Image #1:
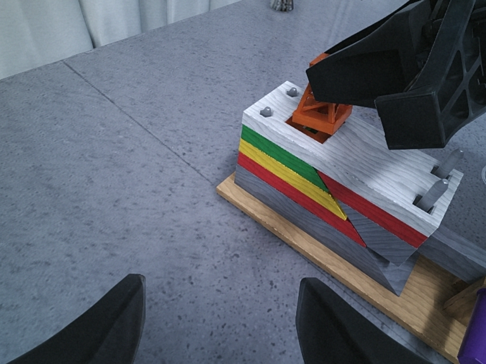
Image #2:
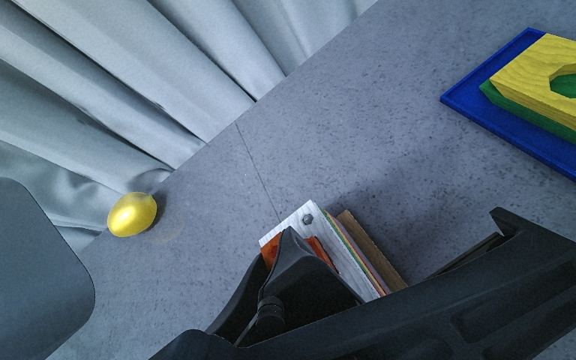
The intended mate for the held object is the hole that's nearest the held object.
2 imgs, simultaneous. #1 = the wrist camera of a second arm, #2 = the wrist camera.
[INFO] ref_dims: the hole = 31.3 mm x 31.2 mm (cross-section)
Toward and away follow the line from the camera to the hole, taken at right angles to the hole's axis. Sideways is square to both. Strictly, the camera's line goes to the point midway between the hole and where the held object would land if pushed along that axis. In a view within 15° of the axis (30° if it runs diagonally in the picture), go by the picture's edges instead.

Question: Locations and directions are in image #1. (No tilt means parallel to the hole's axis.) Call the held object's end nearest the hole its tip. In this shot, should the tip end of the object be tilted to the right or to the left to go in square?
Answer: It should be tilted to the left.
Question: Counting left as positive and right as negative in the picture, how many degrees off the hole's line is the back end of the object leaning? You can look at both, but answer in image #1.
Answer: 11°
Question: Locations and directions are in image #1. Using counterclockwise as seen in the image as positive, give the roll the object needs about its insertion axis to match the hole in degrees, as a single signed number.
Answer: -2
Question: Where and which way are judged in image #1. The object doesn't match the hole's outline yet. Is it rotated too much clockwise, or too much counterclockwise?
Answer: It's rotated too much counterclockwise.
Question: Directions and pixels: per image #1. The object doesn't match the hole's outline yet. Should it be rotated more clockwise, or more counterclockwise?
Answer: It should be rotated more clockwise.
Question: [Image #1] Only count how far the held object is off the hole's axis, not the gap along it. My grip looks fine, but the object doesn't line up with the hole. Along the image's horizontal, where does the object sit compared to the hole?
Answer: To the right of it.
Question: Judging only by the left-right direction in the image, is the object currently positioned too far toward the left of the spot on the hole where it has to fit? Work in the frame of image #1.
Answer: No
